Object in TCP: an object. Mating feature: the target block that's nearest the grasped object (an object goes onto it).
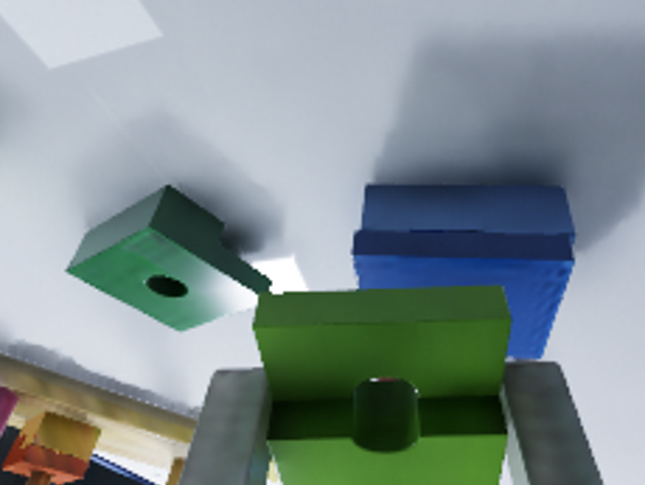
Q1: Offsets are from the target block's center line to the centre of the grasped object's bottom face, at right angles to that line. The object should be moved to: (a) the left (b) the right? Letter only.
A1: b
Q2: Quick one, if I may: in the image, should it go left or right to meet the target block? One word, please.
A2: right
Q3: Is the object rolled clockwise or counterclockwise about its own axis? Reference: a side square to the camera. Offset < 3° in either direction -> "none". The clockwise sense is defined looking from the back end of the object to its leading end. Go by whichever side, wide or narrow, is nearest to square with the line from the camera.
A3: none
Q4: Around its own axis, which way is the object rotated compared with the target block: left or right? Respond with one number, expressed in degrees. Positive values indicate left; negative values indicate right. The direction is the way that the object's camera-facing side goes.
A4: -1.2
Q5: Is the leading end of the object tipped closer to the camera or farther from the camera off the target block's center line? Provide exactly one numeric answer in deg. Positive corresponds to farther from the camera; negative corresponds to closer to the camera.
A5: 10.4
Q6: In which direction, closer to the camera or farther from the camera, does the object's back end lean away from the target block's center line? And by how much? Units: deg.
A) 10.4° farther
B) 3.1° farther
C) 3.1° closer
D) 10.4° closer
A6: D
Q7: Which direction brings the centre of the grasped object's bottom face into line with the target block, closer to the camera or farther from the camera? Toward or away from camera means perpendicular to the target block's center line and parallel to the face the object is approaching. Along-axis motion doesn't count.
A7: farther
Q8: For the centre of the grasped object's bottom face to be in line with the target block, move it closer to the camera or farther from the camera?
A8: farther
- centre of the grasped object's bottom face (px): x=383, y=362
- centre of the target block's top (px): x=456, y=312
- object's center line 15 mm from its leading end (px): x=385, y=416
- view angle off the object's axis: 56.2°
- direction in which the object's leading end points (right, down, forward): [0.01, -0.57, 0.82]
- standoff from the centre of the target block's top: 3.39 cm
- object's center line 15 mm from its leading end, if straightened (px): x=380, y=420
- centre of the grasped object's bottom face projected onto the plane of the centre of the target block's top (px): x=390, y=257
